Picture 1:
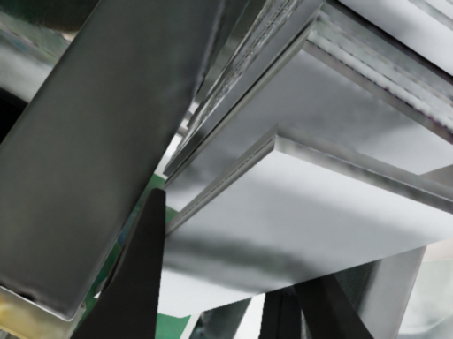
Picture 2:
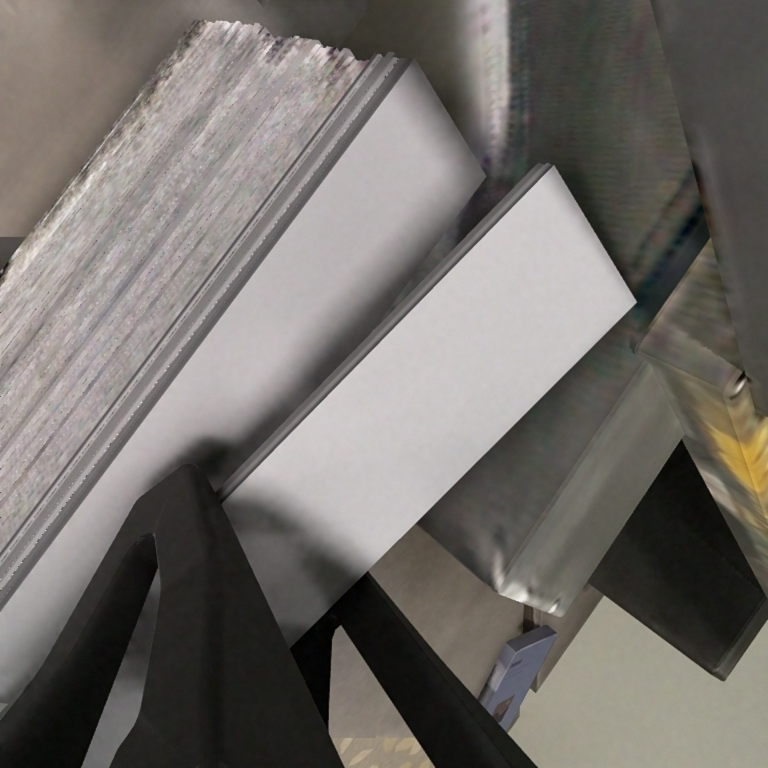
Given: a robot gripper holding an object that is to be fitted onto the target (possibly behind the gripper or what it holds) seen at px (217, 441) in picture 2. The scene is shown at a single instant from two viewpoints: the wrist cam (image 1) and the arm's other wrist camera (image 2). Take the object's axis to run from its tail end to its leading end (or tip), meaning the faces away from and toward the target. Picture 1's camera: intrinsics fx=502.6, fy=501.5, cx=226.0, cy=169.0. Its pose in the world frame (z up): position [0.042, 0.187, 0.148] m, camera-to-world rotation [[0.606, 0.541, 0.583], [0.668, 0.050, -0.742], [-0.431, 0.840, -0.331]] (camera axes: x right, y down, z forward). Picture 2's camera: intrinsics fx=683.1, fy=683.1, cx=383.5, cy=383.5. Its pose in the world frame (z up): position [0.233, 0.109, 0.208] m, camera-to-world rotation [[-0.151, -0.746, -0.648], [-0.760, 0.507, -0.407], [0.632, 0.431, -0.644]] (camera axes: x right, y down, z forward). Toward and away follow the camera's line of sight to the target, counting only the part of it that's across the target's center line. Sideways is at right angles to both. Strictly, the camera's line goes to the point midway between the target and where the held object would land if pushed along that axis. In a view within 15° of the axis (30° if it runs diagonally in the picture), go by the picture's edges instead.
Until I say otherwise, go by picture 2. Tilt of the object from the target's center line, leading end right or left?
right

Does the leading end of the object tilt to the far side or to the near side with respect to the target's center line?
far side

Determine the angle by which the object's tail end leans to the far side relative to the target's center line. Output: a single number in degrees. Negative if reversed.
-11

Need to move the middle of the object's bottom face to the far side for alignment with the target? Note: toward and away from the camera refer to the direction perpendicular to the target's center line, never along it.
no

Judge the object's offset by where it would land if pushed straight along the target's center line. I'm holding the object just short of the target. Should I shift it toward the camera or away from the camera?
I should shift it toward the camera.

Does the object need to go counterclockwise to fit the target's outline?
Yes
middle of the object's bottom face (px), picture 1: (205, 263)
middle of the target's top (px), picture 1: (254, 182)
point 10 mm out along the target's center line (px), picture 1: (240, 211)
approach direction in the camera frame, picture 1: [0.43, -0.84, 0.33]
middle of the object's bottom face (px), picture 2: (292, 528)
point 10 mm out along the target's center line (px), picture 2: (241, 465)
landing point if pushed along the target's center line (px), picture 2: (221, 454)
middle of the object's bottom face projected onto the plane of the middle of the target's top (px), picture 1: (248, 175)
